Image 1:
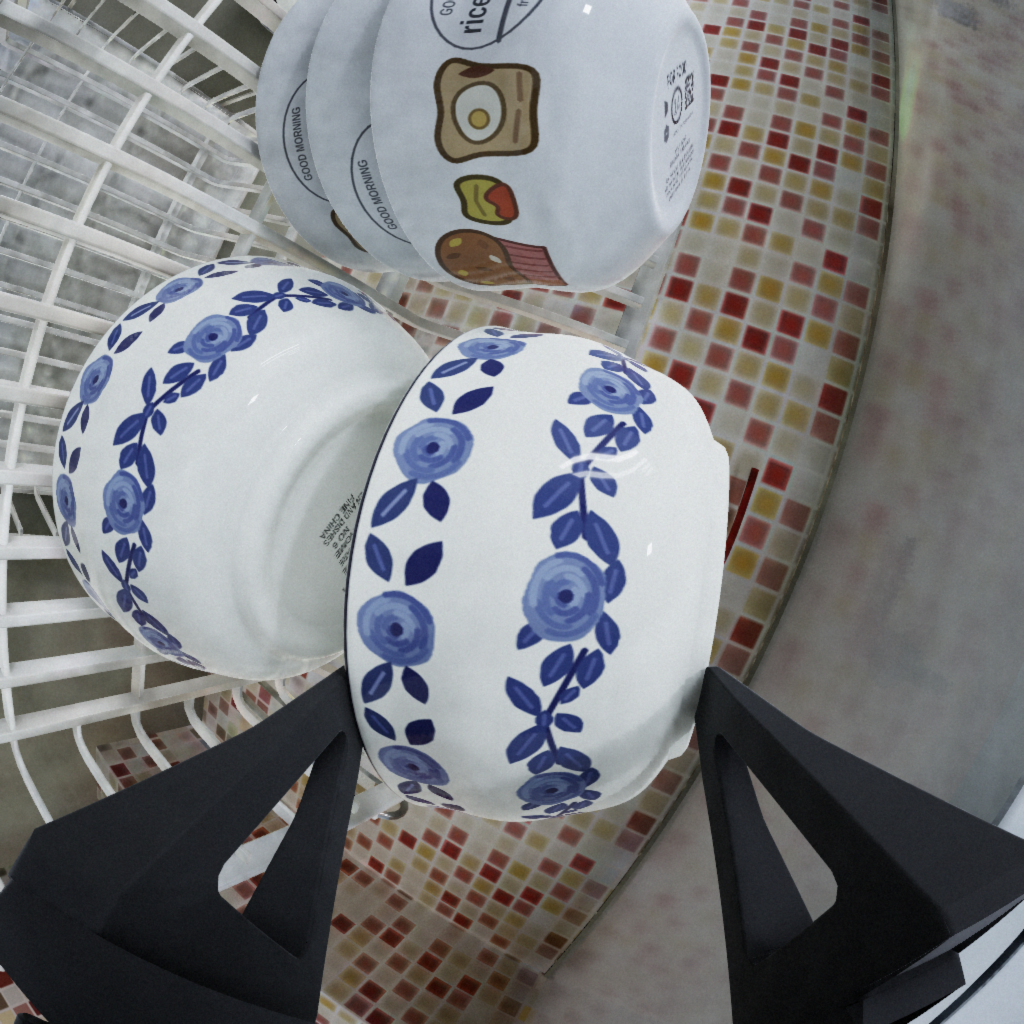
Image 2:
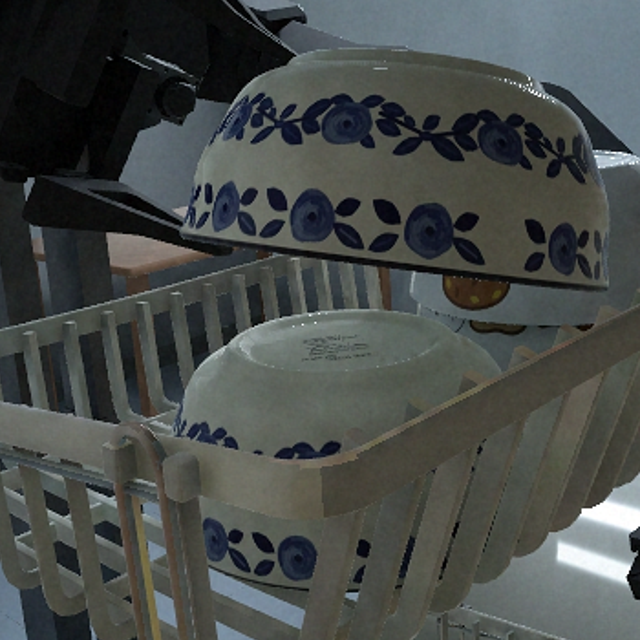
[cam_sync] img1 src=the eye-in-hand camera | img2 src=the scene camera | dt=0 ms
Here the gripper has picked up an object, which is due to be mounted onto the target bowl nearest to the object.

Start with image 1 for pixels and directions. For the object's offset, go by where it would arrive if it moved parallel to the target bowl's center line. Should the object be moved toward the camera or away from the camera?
toward the camera
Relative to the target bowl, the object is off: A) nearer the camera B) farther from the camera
B
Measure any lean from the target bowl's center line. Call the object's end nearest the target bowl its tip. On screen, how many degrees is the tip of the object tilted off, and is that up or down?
15°, down
